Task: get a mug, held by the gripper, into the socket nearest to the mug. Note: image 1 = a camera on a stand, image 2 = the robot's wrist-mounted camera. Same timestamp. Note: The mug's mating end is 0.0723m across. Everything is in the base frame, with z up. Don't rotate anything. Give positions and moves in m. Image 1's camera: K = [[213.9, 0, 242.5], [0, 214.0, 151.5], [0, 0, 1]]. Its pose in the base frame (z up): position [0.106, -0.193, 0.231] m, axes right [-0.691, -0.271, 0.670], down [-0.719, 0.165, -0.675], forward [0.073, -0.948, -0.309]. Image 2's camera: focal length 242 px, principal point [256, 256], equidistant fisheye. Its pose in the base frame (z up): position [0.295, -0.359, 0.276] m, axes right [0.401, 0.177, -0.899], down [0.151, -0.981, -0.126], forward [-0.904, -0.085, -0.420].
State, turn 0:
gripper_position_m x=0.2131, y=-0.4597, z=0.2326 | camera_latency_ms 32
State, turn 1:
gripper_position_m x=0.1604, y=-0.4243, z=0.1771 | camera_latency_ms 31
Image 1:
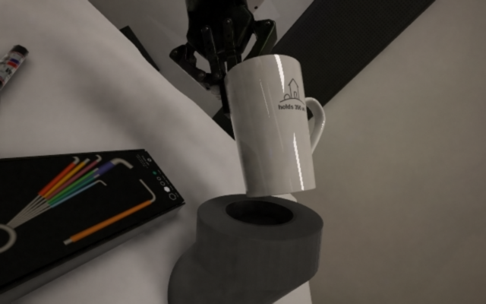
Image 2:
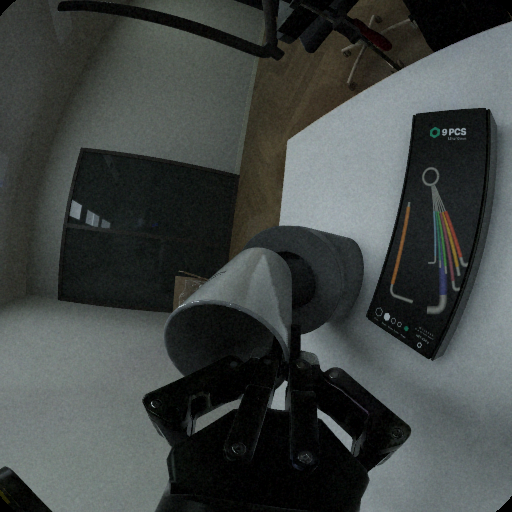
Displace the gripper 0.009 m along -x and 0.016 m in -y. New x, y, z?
x=0.1514, y=-0.4403, z=0.1771
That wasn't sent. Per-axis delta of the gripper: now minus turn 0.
x=-0.0527, y=0.0354, z=-0.0555
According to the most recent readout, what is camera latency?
31 ms
